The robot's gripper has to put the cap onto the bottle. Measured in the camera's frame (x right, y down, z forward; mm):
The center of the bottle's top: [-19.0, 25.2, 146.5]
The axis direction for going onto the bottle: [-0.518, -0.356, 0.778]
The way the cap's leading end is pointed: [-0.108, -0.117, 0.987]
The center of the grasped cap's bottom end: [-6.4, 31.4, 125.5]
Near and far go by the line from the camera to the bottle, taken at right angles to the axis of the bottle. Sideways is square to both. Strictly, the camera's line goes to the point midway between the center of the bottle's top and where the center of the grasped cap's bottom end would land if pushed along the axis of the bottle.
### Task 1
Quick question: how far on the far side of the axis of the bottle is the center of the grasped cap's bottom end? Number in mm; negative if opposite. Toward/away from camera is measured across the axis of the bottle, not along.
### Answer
-3
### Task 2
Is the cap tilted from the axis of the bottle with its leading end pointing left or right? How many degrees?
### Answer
Right, 11 deg
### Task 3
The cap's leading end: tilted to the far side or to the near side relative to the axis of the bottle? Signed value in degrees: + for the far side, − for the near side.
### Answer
28
